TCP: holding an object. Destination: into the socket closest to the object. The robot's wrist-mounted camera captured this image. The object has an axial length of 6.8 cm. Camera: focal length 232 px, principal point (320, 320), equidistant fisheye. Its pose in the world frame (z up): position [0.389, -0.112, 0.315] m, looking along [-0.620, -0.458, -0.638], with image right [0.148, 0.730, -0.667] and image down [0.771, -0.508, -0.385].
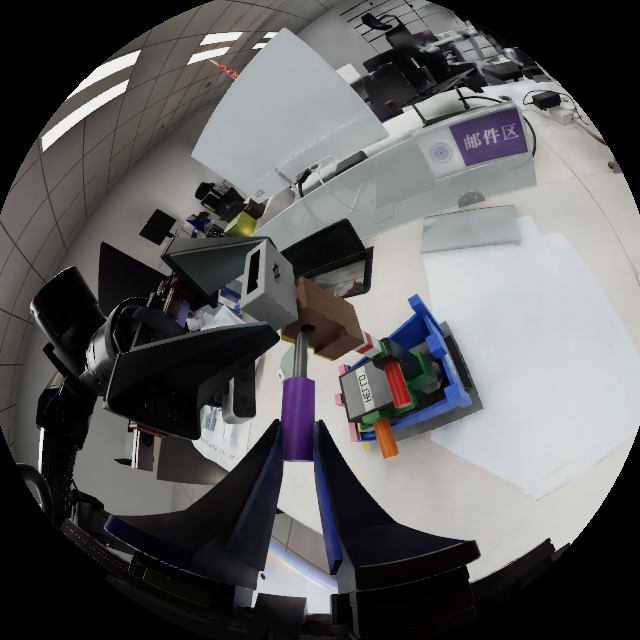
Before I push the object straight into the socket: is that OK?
No. Swing the object's rear end 8° right, pivoting on its leading end. Shift the object 3.4 mm right. Then guide it straight in.

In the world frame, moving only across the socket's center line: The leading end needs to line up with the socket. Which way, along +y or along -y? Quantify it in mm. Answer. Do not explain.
2.3 mm +y

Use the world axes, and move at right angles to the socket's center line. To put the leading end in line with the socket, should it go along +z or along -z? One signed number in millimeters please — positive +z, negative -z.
-2.4

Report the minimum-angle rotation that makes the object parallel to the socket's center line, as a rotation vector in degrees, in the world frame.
[0, 6, 6]

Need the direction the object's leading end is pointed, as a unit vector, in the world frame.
[-0.99, 0.10, -0.10]

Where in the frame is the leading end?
(301, 333)

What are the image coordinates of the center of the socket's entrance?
(307, 329)

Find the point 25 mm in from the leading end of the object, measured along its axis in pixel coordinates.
(299, 373)

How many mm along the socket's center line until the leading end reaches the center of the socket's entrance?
2.6 mm

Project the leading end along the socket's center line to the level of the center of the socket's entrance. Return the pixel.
(301, 329)

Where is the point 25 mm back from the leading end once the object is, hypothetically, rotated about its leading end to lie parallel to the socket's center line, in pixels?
(307, 373)
